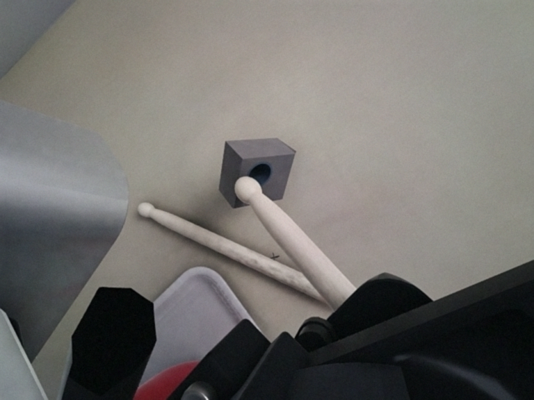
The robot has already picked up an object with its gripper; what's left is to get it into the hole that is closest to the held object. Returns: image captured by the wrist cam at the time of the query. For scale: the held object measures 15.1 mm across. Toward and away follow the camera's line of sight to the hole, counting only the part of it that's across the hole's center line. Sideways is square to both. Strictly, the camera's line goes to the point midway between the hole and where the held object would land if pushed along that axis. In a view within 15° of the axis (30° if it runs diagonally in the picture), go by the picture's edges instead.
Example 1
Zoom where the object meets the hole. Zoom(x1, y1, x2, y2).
zoom(170, 140, 290, 260)
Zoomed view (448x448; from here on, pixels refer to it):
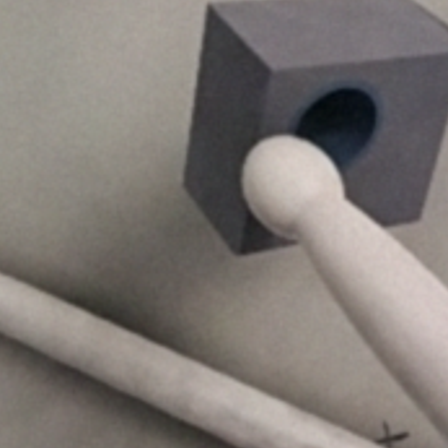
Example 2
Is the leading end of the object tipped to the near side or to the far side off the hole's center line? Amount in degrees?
Near side, 7.1 degrees
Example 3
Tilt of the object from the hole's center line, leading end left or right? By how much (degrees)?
Left, 0.1 degrees
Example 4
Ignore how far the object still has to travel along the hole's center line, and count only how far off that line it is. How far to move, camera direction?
11.1 mm away from the camera.
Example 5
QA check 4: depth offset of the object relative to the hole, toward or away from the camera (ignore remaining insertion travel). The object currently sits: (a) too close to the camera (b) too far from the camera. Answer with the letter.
a
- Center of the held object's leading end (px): (261, 152)
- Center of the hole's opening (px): (335, 130)
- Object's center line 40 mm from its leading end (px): (400, 311)
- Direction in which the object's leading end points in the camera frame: [-0.57, -0.62, 0.54]
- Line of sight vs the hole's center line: 45.7 degrees
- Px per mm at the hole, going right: 5.7
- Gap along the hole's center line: 2.9 mm
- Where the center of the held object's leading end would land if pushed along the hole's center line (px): (253, 143)
